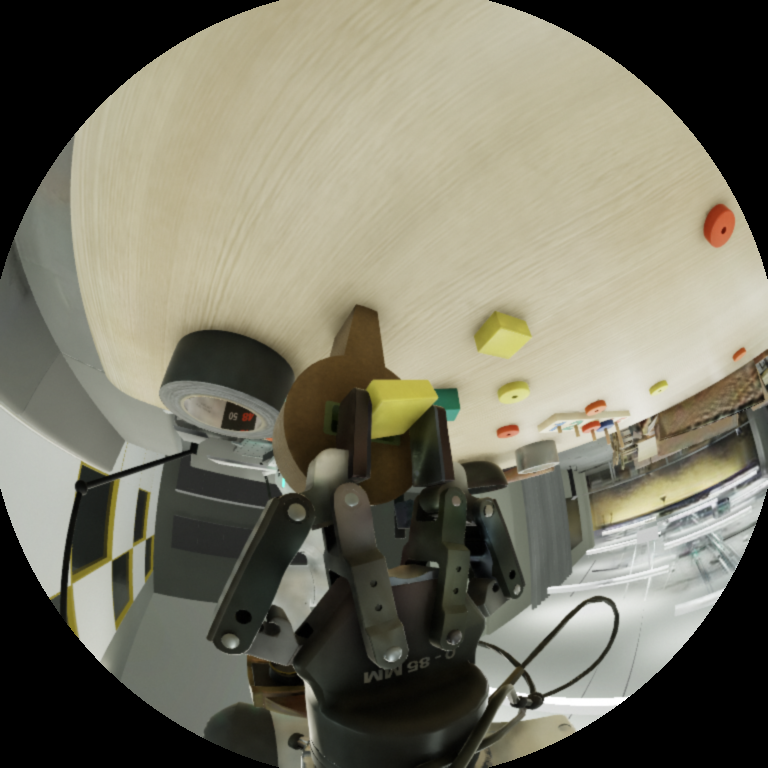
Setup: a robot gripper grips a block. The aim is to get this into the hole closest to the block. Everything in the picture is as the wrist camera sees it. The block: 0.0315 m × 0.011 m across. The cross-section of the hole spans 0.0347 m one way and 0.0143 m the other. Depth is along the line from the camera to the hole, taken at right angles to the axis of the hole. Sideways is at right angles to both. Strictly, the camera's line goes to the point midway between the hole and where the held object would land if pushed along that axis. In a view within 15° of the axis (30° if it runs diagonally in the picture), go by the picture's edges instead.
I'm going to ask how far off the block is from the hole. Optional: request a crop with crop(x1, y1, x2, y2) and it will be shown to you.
crop(310, 360, 440, 490)
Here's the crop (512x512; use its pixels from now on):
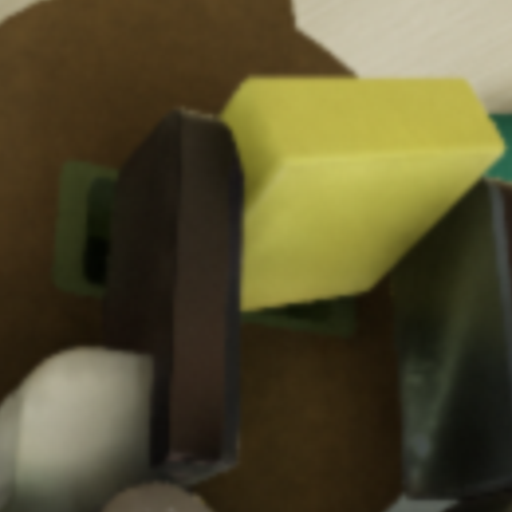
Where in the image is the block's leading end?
(254, 271)
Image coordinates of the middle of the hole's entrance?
(214, 252)
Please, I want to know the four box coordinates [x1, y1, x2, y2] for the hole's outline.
[82, 174, 332, 323]
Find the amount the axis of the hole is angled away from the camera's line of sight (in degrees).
32°
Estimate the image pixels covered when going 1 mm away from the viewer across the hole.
6.6
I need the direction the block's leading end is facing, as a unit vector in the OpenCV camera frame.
[-0.46, 0.63, 0.63]
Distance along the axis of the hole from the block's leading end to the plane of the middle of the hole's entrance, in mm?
4.9 mm
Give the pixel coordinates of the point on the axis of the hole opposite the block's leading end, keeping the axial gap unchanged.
(231, 239)
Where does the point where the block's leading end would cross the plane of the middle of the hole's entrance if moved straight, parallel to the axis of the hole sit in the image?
(237, 283)
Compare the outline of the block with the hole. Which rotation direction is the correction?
Clockwise
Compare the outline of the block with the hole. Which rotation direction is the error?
Counterclockwise
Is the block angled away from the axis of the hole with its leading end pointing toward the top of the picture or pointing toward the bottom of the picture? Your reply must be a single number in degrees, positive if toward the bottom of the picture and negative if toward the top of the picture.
11
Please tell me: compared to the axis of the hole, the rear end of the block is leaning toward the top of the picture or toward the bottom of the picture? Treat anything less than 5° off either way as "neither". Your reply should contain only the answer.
up
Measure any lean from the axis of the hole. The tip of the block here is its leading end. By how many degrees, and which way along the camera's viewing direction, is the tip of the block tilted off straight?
8° toward the camera
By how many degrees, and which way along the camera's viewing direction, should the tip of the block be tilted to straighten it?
8° away from the camera
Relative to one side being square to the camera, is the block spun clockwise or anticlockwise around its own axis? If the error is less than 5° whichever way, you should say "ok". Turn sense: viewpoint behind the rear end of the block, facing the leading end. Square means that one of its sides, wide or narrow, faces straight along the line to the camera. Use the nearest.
clockwise
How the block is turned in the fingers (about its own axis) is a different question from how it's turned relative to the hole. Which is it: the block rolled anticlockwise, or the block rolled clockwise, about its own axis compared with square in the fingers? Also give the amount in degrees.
anticlockwise, 18°
